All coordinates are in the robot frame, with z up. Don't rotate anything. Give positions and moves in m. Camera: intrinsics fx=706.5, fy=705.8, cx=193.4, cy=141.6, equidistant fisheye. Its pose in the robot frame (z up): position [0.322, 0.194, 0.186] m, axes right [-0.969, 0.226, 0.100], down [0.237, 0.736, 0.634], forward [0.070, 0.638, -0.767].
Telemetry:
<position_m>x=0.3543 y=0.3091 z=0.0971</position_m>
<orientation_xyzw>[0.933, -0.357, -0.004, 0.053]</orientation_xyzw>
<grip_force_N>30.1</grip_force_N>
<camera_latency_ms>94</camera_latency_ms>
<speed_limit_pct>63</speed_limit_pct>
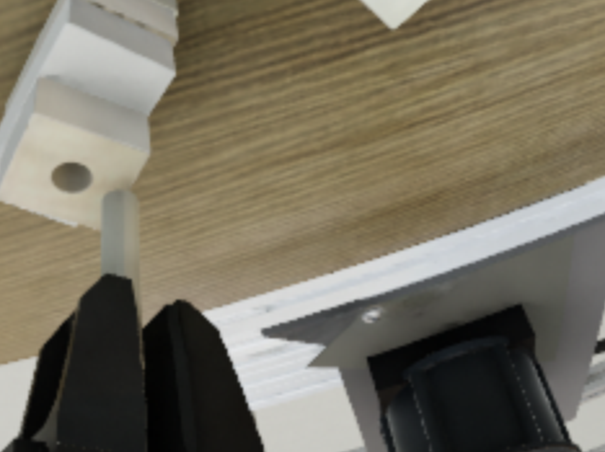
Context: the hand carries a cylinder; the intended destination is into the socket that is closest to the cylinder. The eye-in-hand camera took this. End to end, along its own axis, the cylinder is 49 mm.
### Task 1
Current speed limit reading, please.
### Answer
63%
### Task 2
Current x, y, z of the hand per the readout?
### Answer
x=0.3543 y=0.3091 z=0.0971
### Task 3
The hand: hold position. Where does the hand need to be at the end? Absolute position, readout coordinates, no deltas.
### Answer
x=0.3543 y=0.3091 z=0.0971
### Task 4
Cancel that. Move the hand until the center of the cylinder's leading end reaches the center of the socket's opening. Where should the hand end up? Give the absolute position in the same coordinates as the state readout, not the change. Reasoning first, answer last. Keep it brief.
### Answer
Now at x=0.3543 y=0.3091 z=0.0971
Move by x=0.0098 y=-0.0072 z=-0.0039
x: 0.3543 + 0.0098 = 0.3641
y: 0.3091 - 0.0072 = 0.3019
z: 0.0971 - 0.0039 = 0.0932
Answer: x=0.3641 y=0.3019 z=0.0932
